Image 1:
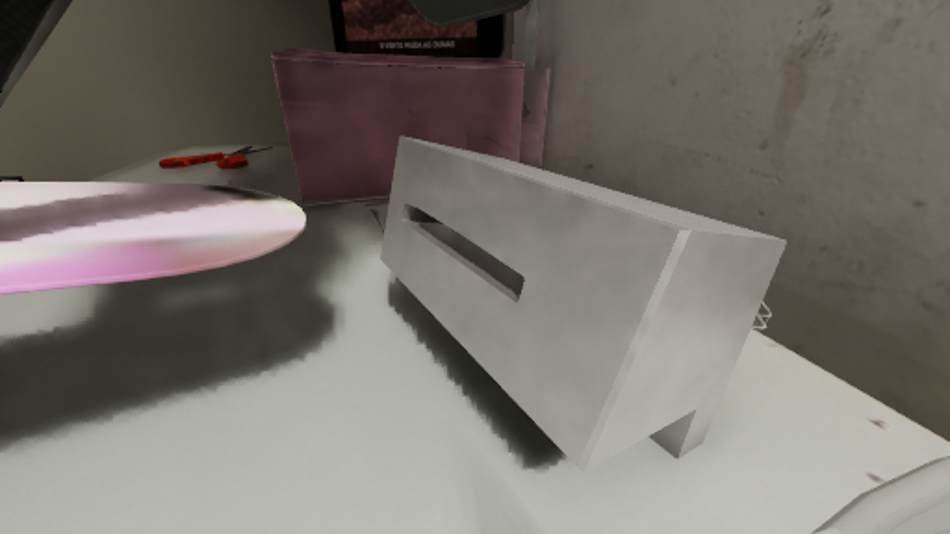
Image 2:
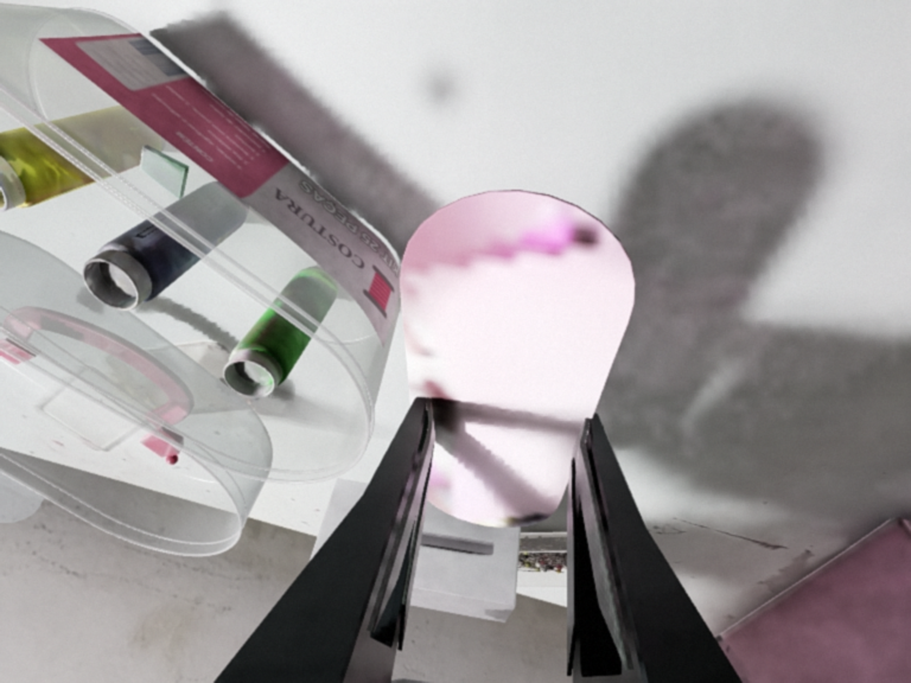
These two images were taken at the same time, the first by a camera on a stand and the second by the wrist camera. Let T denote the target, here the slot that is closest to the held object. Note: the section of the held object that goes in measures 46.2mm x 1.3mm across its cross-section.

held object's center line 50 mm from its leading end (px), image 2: (492, 448)
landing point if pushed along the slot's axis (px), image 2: (478, 544)
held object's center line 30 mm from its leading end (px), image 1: (118, 219)
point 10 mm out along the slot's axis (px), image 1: (408, 238)
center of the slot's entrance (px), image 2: (432, 540)
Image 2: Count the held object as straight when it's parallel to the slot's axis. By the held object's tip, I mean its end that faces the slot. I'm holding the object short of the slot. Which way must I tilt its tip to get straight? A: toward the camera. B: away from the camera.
B
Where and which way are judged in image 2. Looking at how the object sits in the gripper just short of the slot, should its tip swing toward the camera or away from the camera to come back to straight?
Its tip should swing 6.7° away from the camera.
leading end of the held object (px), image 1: (303, 212)
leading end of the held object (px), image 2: (482, 523)
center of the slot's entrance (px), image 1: (448, 240)
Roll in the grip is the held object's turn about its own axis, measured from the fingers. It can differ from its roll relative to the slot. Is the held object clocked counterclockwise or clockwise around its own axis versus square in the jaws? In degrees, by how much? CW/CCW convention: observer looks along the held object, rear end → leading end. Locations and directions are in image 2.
clockwise, 3.1°
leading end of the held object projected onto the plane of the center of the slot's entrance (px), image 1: (412, 220)
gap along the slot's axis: 26.6 mm
